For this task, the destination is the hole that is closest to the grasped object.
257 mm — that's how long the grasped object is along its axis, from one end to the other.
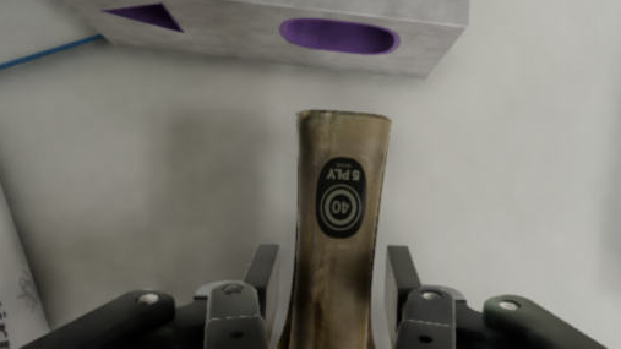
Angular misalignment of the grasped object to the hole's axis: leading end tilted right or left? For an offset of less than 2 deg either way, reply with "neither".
neither

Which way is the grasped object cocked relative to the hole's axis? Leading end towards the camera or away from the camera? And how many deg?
Towards, 1.4 deg

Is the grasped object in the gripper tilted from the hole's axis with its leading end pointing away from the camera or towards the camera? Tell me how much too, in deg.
Towards, 1.4 deg

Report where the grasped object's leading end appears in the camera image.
(344, 115)

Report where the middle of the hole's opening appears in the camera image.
(340, 37)

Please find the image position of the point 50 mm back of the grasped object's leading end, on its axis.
(330, 260)

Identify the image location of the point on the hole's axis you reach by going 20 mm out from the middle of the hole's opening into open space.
(334, 91)

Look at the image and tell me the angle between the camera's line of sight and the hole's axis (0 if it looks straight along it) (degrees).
71.0 deg

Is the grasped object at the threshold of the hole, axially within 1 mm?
No

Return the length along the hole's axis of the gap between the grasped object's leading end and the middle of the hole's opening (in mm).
28 mm

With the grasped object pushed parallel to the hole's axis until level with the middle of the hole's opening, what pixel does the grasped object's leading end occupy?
(351, 38)
